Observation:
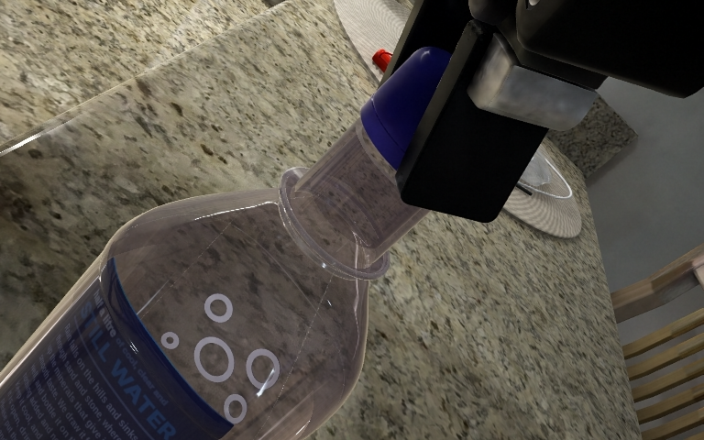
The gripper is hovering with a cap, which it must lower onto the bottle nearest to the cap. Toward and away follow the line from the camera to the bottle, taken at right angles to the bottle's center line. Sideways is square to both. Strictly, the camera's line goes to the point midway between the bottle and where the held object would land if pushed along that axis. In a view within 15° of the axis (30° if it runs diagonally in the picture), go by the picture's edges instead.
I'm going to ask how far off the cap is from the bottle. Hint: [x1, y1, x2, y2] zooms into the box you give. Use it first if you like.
[330, 120, 490, 280]
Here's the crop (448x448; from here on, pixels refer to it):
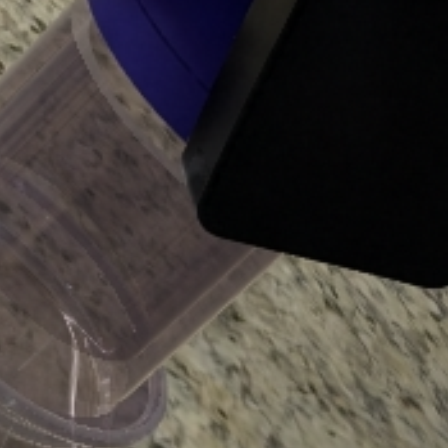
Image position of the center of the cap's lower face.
(228, 94)
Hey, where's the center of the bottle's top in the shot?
(194, 113)
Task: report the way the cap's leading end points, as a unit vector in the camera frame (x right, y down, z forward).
[-0.64, 0.64, 0.43]
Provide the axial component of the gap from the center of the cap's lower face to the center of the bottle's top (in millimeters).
1.5
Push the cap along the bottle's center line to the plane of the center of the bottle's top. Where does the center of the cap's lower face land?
(215, 106)
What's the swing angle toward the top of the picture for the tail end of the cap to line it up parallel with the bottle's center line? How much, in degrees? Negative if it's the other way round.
-1
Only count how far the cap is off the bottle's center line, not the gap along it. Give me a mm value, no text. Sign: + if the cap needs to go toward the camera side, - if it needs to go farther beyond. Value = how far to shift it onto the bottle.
4.6
